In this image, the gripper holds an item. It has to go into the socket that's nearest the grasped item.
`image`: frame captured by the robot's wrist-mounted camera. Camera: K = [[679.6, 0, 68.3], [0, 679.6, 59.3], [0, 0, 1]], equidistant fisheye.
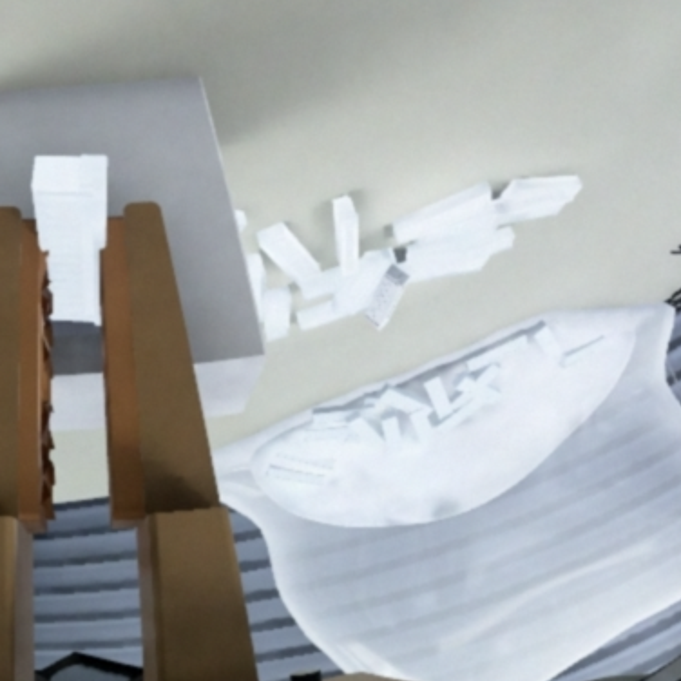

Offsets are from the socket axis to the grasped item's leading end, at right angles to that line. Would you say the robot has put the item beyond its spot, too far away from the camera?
No
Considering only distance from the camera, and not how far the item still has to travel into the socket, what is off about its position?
It is too close to the camera
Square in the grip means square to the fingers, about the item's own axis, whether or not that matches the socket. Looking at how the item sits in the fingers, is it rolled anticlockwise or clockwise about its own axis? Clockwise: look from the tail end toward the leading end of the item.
Clockwise
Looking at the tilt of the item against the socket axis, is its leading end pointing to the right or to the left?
Left
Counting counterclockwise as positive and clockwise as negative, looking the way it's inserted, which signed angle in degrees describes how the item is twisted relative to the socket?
-6°
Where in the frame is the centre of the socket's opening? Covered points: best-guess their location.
[65, 315]
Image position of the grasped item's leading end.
[77, 309]
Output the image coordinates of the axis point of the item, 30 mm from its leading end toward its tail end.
[69, 178]
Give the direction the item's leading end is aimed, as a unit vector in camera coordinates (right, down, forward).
[0.04, 0.74, 0.67]
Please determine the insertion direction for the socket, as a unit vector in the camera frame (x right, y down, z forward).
[0.07, 0.75, 0.66]
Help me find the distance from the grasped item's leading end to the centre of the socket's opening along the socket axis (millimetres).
7.7 mm
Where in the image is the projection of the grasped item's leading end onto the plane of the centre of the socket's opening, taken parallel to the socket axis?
[80, 333]
